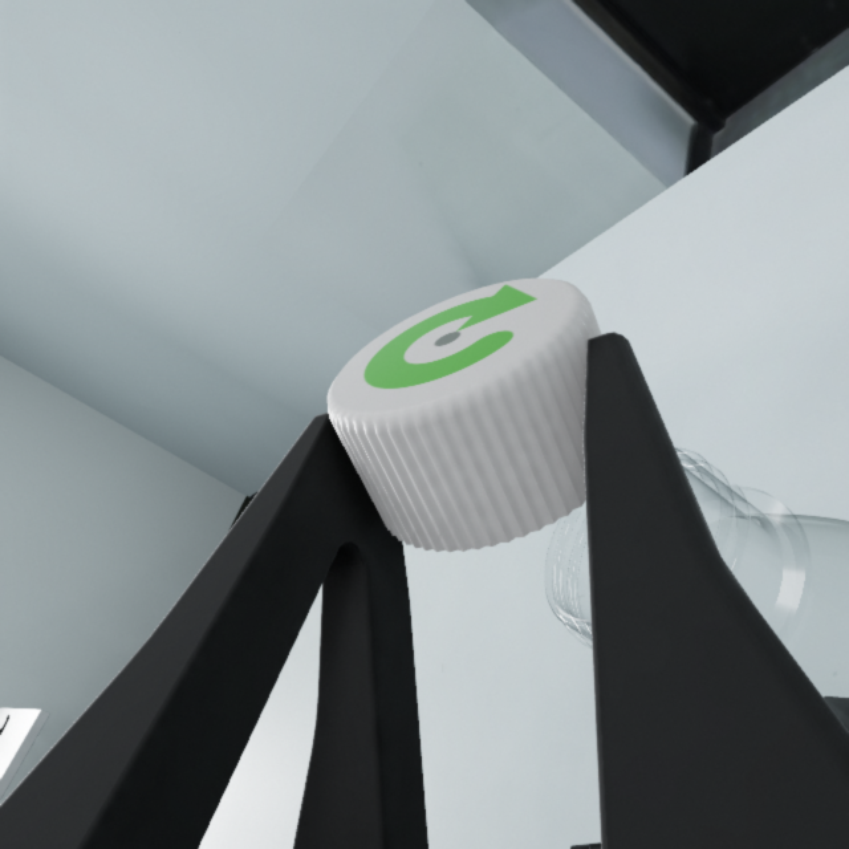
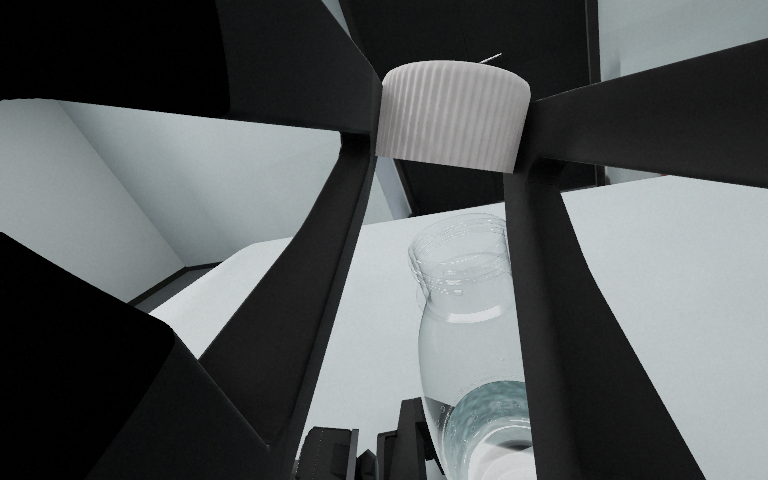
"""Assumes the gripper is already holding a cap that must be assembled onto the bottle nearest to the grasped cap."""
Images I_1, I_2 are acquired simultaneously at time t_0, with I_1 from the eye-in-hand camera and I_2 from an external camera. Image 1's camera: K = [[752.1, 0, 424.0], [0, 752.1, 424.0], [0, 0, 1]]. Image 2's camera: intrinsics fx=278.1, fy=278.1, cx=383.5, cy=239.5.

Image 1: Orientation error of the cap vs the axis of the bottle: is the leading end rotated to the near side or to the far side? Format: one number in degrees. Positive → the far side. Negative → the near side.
8
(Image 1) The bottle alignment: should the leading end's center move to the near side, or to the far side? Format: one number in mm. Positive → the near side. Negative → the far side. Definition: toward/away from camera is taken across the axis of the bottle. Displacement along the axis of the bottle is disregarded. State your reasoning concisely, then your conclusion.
Image 1: leading end at (502, 462), bottle at (614, 532)
Image 2: leading end at (440, 164), bottle at (455, 235)
Let g be the gap along the axis, d the offset away from image 1's camera, and s the offset downward in image 1
s ≈ 0.7 mm
In image 1 it looks 15.1 mm out along the axis: 0.82 g + 0.58 d = 15.1
In image 2 it looks 1.3 mm across the axis (right is positive): -0.61 d - 0.79 s = 1.3
Solving: g = 20.6 mm, d = -3.0 mm
Answer: -3.0
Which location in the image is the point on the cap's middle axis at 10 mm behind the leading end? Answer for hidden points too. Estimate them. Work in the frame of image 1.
(471, 392)
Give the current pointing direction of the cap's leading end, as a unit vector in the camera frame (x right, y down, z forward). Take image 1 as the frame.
[0.40, 0.82, 0.41]
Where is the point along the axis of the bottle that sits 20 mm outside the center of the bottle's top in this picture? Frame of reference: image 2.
(435, 166)
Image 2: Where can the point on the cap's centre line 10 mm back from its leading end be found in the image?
(448, 118)
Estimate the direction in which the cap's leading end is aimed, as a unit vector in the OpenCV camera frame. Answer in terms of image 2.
[-0.12, 0.95, 0.28]
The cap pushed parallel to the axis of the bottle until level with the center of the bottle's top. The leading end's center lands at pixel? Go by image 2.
(461, 239)
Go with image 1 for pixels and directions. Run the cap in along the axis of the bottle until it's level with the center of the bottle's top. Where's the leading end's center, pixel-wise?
(623, 544)
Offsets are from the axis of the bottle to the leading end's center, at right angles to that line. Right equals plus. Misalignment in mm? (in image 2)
1.3 mm
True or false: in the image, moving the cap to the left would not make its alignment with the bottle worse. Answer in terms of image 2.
True
